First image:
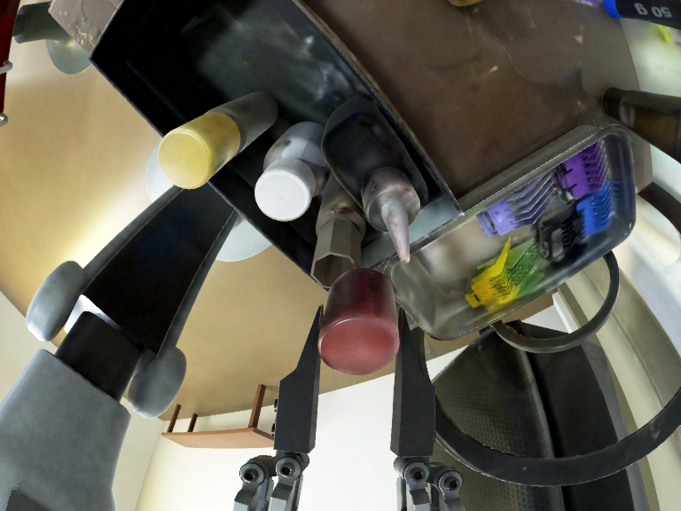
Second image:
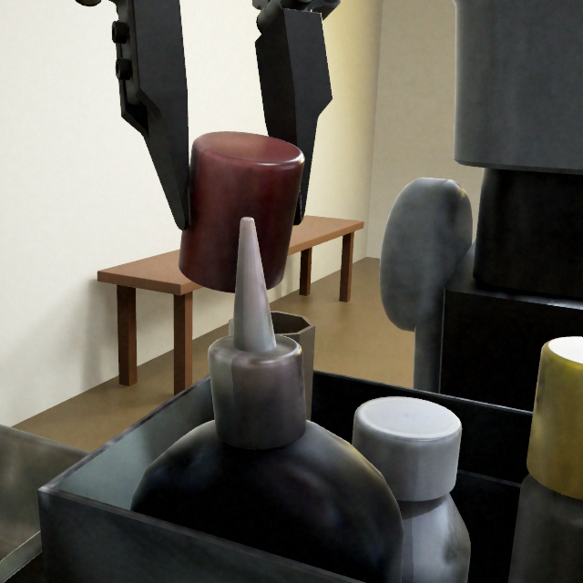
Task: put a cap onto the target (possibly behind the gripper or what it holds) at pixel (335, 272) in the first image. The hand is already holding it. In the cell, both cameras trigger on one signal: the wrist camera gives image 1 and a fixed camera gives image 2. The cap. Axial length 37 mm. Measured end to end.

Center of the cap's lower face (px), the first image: (361, 297)
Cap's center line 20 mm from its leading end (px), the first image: (361, 322)
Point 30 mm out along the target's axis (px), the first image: (330, 315)
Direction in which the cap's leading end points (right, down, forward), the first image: [0.06, -0.41, 0.91]
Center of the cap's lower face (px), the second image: (231, 269)
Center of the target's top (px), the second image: (271, 322)
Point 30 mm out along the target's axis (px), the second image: (275, 225)
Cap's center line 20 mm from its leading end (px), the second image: (239, 204)
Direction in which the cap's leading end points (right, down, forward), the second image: [-0.15, 0.89, 0.44]
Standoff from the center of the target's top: 17.7 mm
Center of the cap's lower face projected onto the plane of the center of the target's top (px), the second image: (230, 327)
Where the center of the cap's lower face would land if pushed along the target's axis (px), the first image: (361, 272)

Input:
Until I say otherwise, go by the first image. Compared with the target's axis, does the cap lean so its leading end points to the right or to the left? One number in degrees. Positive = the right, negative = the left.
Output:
1

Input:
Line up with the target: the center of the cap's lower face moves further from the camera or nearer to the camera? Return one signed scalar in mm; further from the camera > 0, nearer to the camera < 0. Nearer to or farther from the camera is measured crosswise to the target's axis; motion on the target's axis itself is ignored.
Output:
0.6

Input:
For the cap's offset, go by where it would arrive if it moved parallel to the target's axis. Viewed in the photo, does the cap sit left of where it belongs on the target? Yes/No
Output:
No

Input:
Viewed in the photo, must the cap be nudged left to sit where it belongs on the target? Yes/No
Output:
Yes

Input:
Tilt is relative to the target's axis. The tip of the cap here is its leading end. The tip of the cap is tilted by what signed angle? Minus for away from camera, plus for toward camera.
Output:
-13°

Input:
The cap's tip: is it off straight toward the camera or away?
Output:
Away, by 13°.
